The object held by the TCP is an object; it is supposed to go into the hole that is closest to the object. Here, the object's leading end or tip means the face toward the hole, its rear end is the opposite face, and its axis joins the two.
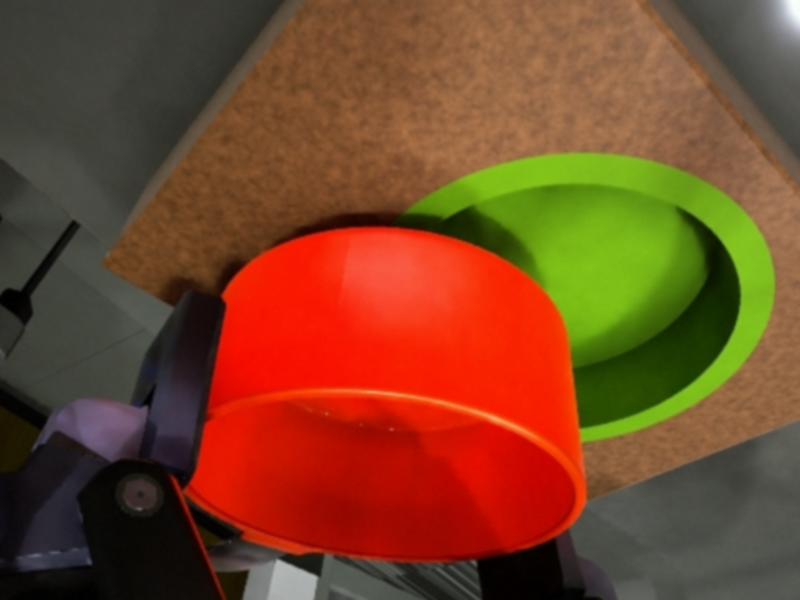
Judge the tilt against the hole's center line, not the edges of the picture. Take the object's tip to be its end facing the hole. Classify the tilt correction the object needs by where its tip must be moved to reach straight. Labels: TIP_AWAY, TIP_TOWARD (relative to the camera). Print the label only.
TIP_AWAY
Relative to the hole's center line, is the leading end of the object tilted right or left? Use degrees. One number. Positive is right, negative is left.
1
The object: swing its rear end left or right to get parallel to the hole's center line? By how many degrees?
Right, 1°
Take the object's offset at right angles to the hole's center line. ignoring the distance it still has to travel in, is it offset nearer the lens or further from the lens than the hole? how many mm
nearer the lens, 6.7 mm
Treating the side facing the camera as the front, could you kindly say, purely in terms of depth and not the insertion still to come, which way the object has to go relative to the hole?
Toward the back
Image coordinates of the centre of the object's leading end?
(393, 342)
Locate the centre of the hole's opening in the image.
(550, 330)
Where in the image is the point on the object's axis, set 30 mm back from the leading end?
(377, 478)
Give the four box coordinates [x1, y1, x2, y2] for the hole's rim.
[377, 183, 740, 430]
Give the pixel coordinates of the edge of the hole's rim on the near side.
(569, 182)
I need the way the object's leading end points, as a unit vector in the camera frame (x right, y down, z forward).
[0.09, -0.80, 0.59]
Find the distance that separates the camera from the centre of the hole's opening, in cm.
15.1 cm
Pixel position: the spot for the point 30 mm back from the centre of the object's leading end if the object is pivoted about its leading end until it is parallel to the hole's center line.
(377, 468)
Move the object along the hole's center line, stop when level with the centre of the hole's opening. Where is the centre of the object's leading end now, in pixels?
(397, 307)
